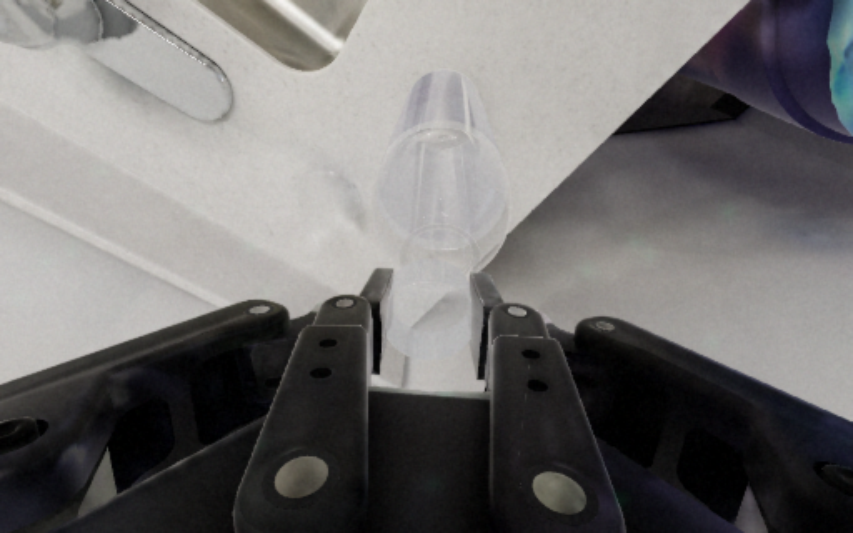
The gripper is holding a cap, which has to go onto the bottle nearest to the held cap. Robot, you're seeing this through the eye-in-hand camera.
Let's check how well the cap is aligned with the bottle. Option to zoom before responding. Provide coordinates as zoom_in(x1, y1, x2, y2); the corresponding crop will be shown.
zoom_in(350, 170, 530, 350)
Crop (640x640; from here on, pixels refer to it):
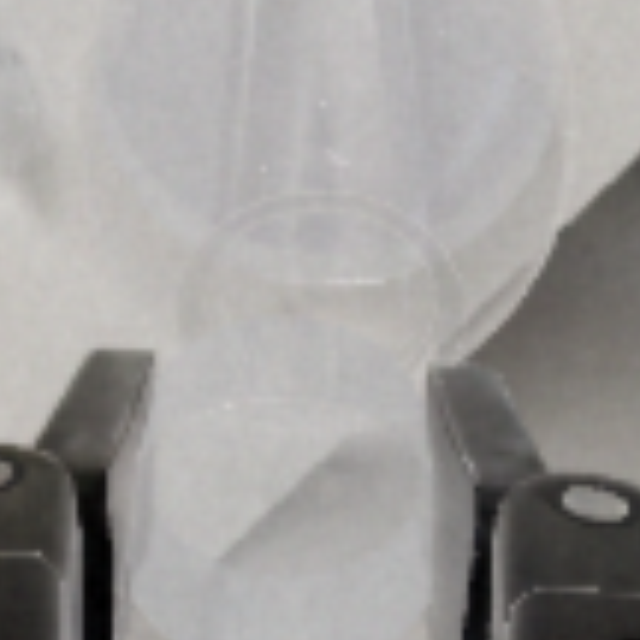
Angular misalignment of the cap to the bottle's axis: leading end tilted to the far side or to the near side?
Far side
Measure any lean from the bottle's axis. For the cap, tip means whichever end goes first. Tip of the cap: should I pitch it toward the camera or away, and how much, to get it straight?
Toward, 12°
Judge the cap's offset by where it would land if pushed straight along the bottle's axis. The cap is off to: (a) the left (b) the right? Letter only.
a
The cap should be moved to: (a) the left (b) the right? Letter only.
b
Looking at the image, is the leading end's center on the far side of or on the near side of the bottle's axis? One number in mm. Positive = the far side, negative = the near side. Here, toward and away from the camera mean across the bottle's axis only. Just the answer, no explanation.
-0.4
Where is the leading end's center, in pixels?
(284, 452)
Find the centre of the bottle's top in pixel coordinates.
(319, 325)
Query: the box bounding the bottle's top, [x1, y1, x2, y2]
[175, 199, 464, 439]
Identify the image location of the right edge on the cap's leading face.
(433, 457)
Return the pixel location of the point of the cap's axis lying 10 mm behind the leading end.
(282, 501)
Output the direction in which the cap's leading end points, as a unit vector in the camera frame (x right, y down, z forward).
[0.03, -0.39, 0.92]
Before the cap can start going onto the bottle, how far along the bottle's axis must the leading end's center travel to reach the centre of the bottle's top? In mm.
23.5 mm
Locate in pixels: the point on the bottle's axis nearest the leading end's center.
(316, 456)
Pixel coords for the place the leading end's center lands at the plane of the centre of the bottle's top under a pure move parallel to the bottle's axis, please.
(292, 321)
